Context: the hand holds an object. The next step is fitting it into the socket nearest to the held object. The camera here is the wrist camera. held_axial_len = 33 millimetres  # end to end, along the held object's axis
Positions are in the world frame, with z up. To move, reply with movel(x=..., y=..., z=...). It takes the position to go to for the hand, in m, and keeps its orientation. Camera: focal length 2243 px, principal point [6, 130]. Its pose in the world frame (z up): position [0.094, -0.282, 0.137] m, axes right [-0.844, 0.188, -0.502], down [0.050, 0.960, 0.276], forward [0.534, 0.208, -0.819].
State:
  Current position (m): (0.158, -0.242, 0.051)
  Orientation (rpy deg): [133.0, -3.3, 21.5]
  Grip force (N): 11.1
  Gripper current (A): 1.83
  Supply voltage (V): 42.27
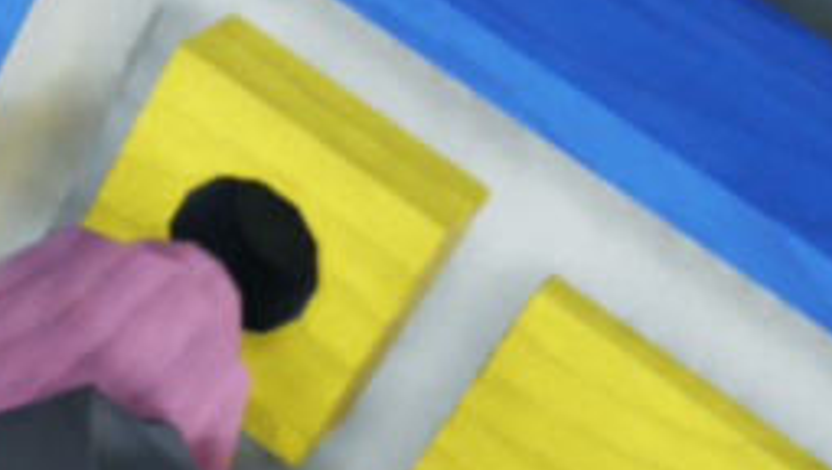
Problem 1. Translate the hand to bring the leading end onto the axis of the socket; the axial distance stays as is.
movel(x=0.162, y=-0.239, z=0.051)
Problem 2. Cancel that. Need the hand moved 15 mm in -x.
movel(x=0.143, y=-0.242, z=0.051)
